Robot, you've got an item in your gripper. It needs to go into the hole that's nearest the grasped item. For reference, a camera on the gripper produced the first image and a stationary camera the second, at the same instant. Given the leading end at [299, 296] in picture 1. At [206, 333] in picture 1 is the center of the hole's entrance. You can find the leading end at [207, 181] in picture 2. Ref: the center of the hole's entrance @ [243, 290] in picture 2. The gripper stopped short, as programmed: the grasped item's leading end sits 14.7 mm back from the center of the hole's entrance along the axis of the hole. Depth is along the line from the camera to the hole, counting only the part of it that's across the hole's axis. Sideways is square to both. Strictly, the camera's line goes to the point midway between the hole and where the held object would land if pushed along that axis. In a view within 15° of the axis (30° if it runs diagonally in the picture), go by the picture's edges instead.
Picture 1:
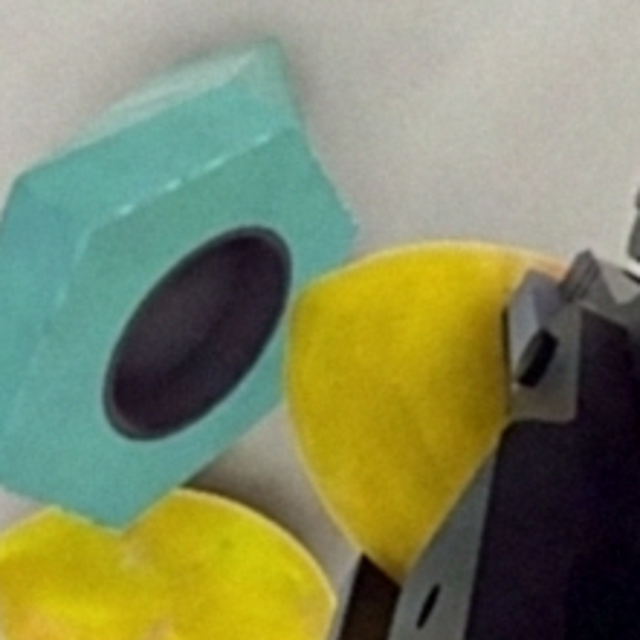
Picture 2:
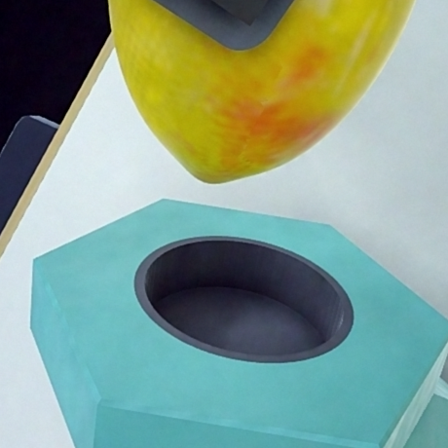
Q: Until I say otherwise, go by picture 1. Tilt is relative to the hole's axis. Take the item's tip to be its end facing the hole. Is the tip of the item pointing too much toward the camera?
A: Yes
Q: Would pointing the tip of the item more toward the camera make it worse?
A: Yes
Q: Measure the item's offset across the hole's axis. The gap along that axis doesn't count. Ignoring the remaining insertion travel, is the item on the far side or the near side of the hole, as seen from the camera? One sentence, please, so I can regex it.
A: It is on the near side.
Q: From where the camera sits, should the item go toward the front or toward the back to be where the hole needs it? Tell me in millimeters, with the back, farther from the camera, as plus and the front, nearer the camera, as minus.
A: +8 mm
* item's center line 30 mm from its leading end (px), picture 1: [460, 404]
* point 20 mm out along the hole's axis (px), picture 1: [296, 398]
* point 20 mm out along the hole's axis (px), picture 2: [262, 189]
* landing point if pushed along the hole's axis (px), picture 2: [196, 249]
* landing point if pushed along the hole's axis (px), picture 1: [231, 252]
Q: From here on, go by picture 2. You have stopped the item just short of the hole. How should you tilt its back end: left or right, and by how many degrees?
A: Left, 6°
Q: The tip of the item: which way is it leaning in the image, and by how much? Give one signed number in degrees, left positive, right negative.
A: 6°
